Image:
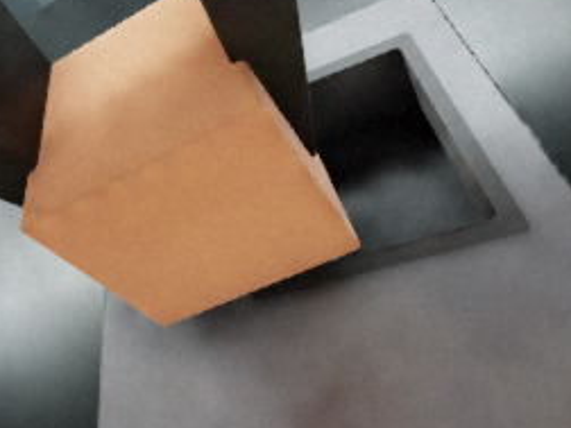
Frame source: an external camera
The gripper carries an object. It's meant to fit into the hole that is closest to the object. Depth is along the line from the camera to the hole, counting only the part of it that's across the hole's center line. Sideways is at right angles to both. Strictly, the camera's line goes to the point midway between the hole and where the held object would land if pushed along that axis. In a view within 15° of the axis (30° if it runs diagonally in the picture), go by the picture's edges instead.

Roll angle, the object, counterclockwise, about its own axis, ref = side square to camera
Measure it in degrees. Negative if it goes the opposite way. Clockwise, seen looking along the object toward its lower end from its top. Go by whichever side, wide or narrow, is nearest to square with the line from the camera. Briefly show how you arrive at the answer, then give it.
Across its lower end, its midline runs from [154, 236] to [321, 160]
Square to the camera, that would run from [164, 268] to [300, 135]
So it's rolled about 24° clockwise
Final answer: -24
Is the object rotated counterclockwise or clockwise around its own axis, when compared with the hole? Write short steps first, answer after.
Across its lower end, its midline runs from [154, 236] to [321, 160]
Matched to the hole, that would run from [154, 227] to [324, 168]
So it's rolled about 6° counterclockwise
Final answer: counterclockwise
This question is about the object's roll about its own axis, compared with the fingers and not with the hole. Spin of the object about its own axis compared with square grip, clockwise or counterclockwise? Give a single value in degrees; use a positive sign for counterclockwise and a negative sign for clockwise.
1
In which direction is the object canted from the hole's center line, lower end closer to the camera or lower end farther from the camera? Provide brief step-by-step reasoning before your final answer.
If it were straight, the object would be seen about 35° from end-on
It's seen about 40° from end-on
Its top leans 40 - 35 = 5° farther from the camera, so its lower end points closer to the camera
Final answer: closer
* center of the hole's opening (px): [337, 153]
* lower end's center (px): [233, 200]
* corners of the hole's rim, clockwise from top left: [232, 113], [399, 46], [498, 216], [264, 279]
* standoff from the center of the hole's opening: 2.4 mm
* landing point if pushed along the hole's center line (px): [239, 205]
